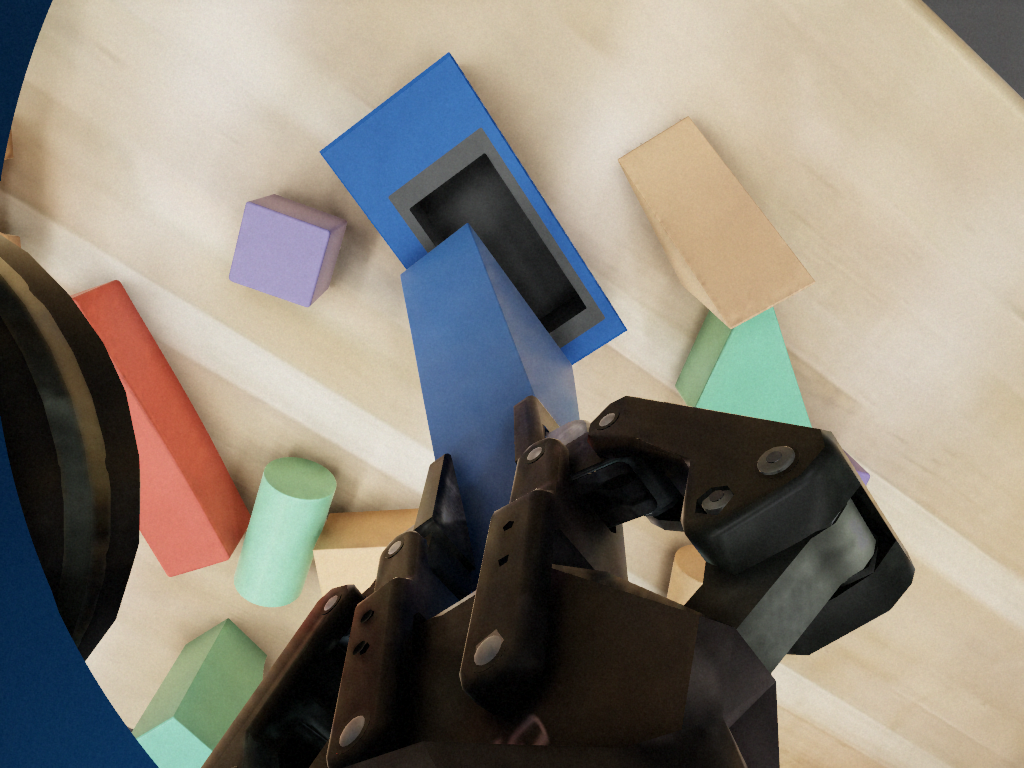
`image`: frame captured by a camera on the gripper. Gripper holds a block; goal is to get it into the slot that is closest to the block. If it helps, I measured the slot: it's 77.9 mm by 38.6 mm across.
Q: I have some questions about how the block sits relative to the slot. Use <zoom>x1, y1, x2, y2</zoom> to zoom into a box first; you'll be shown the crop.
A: <zoom>280, 60, 890, 670</zoom>
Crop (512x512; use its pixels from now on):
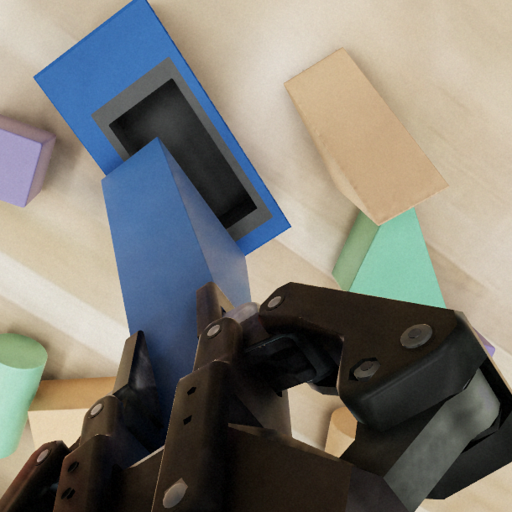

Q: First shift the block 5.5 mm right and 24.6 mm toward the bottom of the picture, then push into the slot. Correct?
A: No. That move goes the wrong way. Swing the block's rear end 3° right and 2° toward the bottom of the picture, pivoting on its leading end. Shift the block 5.5 mm right and 24.6 mm toward the top of the picture. Then slide it straight in.
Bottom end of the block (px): (174, 219)
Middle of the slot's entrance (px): (185, 168)
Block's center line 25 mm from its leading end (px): (171, 231)
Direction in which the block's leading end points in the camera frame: [0.03, -0.32, 0.95]
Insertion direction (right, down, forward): [-0.01, -0.36, 0.93]

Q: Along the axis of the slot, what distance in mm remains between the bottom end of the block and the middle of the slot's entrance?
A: Unclear when looking along the axis: about 1 to 30 mm. A side view would settle it.
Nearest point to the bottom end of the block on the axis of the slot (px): (185, 170)
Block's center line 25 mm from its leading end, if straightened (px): (173, 233)
